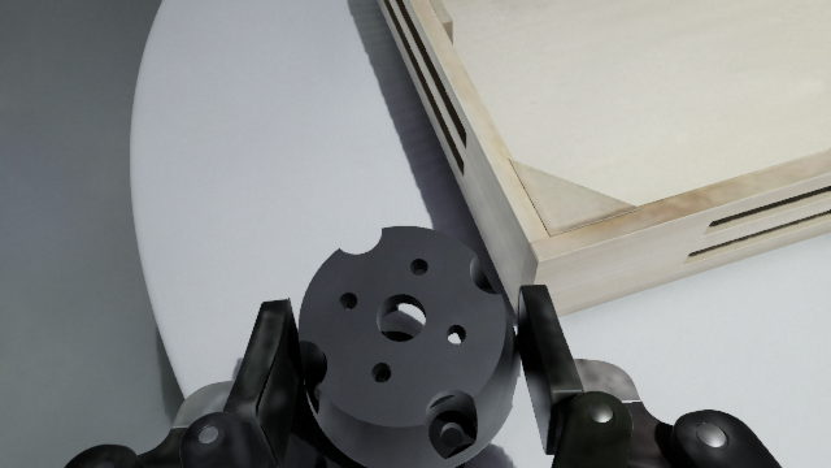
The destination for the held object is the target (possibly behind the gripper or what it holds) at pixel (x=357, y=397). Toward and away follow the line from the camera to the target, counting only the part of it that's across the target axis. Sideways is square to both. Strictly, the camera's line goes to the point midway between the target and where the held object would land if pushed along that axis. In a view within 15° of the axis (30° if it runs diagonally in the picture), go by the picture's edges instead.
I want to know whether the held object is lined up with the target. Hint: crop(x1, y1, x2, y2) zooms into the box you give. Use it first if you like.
crop(230, 8, 690, 468)
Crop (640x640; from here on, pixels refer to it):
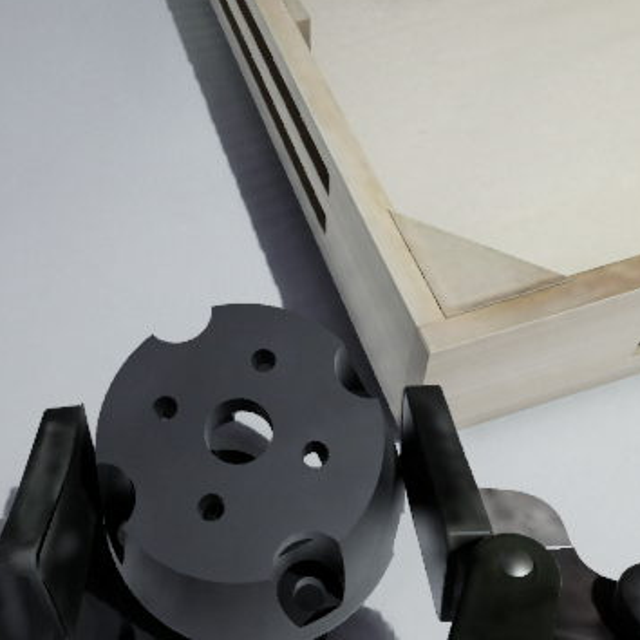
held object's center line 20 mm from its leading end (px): [245, 460]
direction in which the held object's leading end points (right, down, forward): [0.05, 0.46, 0.89]
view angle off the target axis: 19°

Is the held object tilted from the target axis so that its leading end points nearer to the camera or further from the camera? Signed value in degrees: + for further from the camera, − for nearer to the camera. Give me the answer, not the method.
+6

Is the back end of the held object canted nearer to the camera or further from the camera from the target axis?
nearer
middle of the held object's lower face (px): [252, 487]
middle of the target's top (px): [177, 541]
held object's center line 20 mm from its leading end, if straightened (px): [243, 449]
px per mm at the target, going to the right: 4.4
